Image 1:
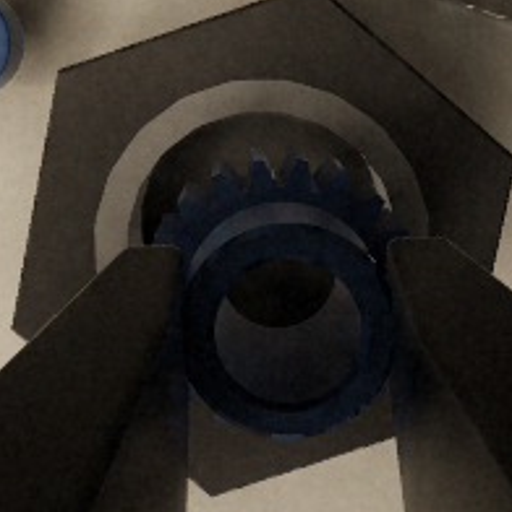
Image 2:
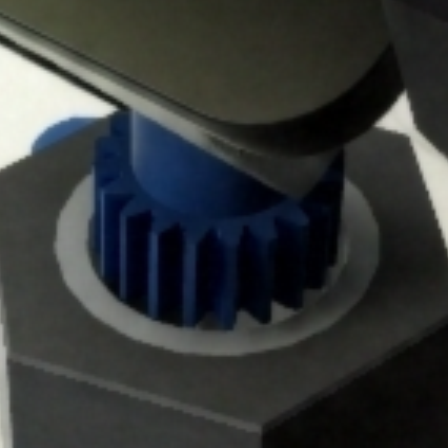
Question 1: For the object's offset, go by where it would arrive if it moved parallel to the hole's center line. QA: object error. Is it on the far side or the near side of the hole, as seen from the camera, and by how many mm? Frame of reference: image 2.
Near side, 2.3 mm

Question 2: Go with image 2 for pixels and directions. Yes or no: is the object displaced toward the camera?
Yes

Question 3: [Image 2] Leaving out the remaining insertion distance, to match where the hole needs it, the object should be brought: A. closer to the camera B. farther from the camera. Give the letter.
B
